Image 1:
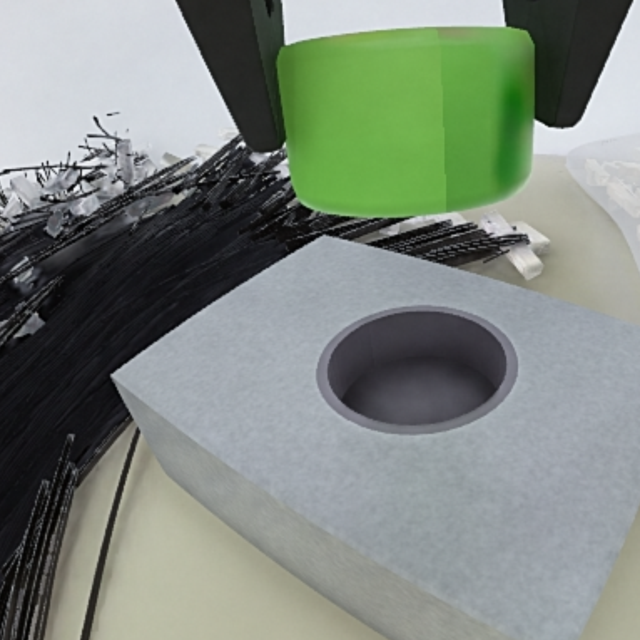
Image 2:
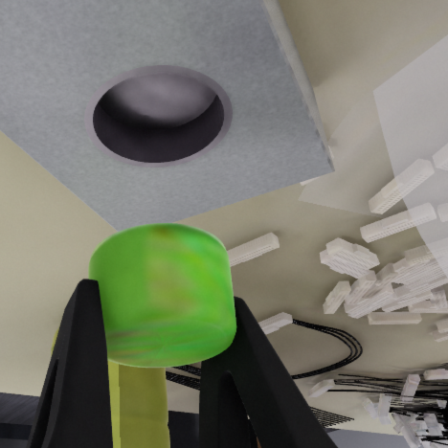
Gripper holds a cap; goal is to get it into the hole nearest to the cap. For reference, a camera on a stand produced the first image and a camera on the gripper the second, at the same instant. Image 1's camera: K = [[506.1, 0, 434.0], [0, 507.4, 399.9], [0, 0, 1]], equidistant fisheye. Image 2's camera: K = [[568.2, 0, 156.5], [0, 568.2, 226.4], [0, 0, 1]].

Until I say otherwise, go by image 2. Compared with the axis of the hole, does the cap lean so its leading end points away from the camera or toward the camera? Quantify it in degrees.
1.9 degrees away
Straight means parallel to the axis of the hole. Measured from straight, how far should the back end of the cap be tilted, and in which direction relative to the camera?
1.9°, away from the camera
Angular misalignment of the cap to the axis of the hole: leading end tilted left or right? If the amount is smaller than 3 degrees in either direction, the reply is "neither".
neither
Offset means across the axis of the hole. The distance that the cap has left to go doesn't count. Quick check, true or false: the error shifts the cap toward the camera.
False
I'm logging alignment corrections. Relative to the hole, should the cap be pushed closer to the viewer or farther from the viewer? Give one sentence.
It should be pushed closer to the viewer.
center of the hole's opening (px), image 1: [416, 360]
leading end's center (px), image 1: [412, 177]
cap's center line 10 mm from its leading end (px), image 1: [407, 101]
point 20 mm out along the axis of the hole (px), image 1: [409, 256]
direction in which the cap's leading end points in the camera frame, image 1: [0.04, 0.75, 0.66]
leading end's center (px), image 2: [158, 261]
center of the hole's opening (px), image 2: [158, 121]
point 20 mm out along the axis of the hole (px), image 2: [163, 189]
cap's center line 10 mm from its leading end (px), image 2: [161, 302]
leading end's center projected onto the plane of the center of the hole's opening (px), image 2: [151, 138]
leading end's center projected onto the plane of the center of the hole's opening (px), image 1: [424, 382]
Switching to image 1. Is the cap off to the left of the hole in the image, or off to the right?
It's off to the right.
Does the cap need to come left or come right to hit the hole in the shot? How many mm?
Left, 1 mm
